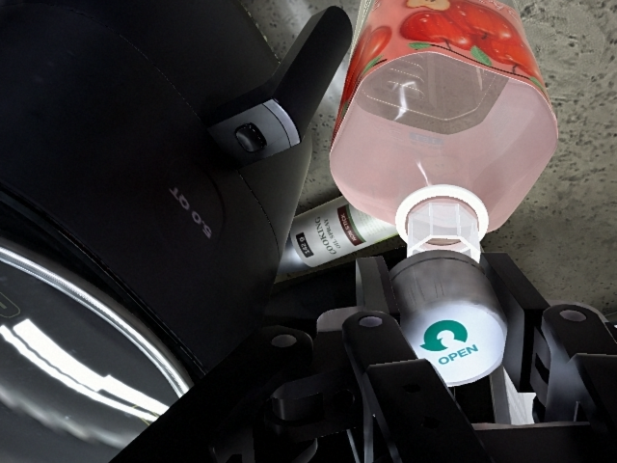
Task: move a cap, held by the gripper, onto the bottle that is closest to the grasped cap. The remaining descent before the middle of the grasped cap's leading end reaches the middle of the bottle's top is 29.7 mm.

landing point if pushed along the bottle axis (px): (431, 228)

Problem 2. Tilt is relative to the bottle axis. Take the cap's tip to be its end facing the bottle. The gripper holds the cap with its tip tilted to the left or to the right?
The tip is tilted to the left.

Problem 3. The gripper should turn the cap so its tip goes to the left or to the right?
So the tip goes to the right.

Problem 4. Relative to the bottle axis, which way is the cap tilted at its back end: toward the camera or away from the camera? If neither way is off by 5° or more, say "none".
toward

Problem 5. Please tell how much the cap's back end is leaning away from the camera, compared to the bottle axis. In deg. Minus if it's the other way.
-8.9
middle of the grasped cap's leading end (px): (434, 295)
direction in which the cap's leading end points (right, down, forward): [0.01, -0.51, 0.86]

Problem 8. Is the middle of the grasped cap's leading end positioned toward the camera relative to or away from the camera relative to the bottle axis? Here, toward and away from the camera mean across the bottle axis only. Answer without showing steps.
toward

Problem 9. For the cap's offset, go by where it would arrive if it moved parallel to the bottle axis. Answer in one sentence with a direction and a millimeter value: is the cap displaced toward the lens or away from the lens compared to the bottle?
It is displaced 15.2 mm toward the lens.
